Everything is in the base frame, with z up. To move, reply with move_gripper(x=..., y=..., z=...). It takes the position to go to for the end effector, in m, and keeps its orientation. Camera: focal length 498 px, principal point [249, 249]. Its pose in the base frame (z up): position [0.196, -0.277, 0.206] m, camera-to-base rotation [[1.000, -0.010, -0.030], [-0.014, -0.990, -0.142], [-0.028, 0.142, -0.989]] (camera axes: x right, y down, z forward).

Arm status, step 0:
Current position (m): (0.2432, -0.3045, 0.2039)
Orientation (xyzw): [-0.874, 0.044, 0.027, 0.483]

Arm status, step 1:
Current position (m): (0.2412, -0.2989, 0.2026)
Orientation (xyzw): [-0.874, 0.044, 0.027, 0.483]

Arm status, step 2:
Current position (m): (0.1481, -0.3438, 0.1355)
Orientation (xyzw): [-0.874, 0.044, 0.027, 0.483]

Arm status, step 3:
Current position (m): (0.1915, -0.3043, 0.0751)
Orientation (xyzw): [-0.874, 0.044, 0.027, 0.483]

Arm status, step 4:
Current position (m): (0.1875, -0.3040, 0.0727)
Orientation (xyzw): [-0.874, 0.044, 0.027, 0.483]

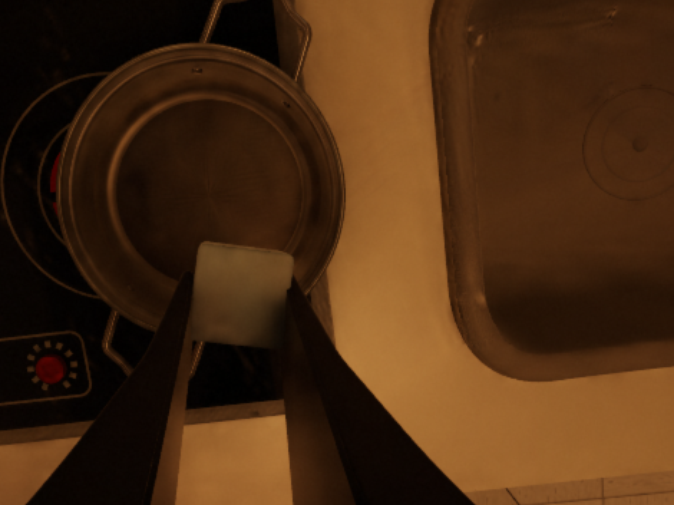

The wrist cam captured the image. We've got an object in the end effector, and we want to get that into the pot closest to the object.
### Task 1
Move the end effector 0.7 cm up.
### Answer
move_gripper(x=0.1875, y=-0.3040, z=0.0797)
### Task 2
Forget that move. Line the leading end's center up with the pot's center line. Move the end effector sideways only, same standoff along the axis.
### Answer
move_gripper(x=0.1734, y=-0.2793, z=0.0727)
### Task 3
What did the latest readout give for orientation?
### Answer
[-0.874, 0.044, 0.027, 0.483]
